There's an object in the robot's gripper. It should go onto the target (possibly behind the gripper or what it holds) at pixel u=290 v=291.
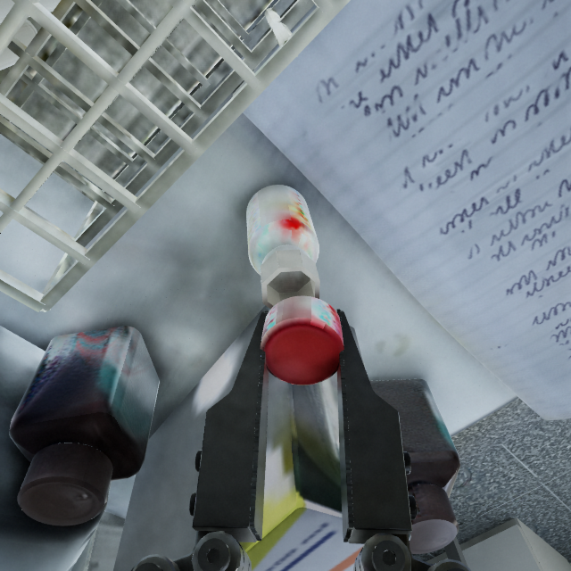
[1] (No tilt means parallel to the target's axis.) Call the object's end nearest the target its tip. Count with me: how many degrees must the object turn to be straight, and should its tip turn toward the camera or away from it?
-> 6 degrees, toward the camera.

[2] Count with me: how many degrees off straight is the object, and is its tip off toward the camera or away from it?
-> 6 degrees, away from the camera.

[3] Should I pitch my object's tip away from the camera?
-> No.

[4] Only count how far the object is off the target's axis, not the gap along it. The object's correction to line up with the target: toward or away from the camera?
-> Toward

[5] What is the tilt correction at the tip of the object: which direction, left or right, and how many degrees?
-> Left, 7°

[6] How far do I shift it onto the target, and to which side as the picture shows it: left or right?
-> 1.5 mm to the left

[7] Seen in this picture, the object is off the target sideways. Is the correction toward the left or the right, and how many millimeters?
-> Toward the left, 1.5 mm

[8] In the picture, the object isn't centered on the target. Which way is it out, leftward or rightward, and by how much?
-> Rightward, 1.5 mm
